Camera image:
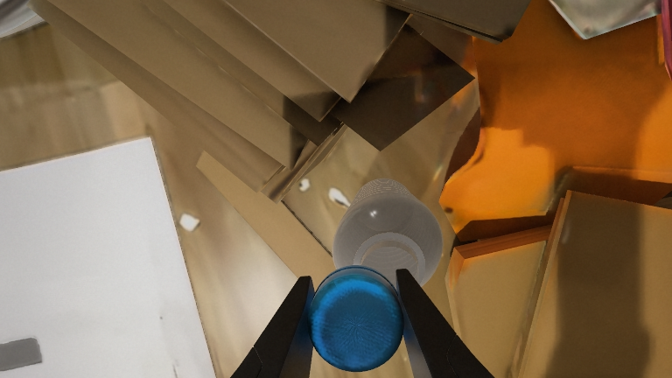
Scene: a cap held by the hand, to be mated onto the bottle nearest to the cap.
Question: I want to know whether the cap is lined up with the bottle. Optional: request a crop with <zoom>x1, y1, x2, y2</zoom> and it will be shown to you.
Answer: <zoom>260, 188, 450, 378</zoom>
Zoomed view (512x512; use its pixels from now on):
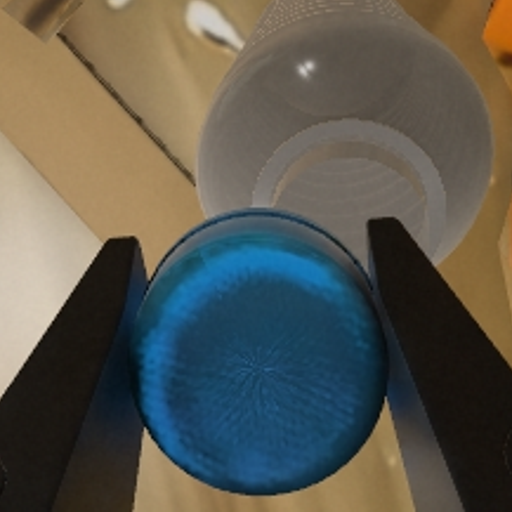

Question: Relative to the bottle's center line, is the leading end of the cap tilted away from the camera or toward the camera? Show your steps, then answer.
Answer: Leading end at [260, 328]
10 mm back along its center line: [259, 352]
If it were straight, that would be at [259, 364]
The difference has a component of 12.4 px toward the camera
At about 7.68 px/mm, that's 12.4 / 7.68 = 1.6 mm
Its back end leans asin(1.6 / 10) = 9° that way, so its leading end points away from the camera
Answer: Away
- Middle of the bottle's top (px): [349, 234]
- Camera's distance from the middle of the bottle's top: 17.3 cm
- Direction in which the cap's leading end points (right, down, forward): [0.07, 0.03, 1.00]
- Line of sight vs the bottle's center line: 21°
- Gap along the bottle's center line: 32.6 mm
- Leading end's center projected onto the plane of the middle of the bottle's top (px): [263, 239]
